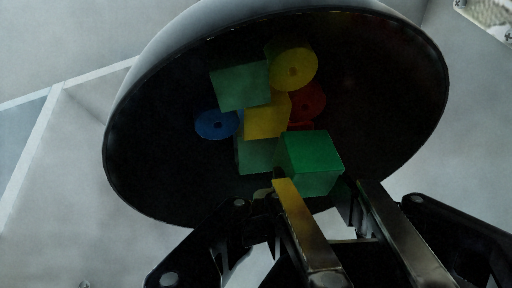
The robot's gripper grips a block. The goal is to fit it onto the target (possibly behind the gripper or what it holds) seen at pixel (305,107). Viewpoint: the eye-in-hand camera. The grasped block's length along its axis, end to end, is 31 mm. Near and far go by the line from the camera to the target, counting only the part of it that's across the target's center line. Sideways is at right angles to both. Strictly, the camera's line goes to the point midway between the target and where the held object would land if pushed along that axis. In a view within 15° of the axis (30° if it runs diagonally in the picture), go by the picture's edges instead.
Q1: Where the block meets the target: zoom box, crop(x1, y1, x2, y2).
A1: crop(200, 70, 360, 230)
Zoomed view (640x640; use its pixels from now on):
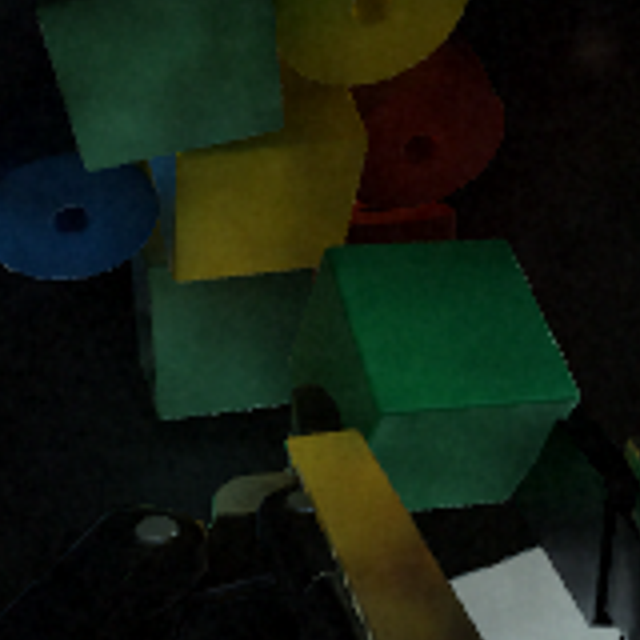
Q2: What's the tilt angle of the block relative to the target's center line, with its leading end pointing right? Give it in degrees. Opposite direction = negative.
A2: 0
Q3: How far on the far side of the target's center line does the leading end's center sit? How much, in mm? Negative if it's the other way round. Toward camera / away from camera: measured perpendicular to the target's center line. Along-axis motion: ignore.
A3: 3
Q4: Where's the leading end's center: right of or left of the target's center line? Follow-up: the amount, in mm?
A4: Left, 15 mm
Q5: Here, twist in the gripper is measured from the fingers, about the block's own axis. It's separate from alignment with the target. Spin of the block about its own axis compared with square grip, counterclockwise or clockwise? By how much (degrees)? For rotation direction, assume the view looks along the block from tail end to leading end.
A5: Clockwise, 9°
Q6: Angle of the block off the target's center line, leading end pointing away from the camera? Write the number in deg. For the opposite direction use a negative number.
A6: 1
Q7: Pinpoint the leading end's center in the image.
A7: [392, 302]
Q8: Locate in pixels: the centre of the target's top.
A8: [421, 150]
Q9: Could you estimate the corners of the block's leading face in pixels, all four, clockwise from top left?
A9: [324, 243], [508, 236], [448, 351], [286, 362]
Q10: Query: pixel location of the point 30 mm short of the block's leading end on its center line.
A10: [447, 454]
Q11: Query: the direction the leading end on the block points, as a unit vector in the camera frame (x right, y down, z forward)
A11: [-0.18, -0.77, 0.61]
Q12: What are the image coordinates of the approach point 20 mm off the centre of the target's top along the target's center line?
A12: [457, 231]
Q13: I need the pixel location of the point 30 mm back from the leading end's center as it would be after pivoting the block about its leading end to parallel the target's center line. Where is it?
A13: [449, 455]
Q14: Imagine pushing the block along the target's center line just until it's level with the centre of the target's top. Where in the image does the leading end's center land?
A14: [350, 189]
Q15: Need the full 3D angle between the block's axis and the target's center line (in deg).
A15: 1°
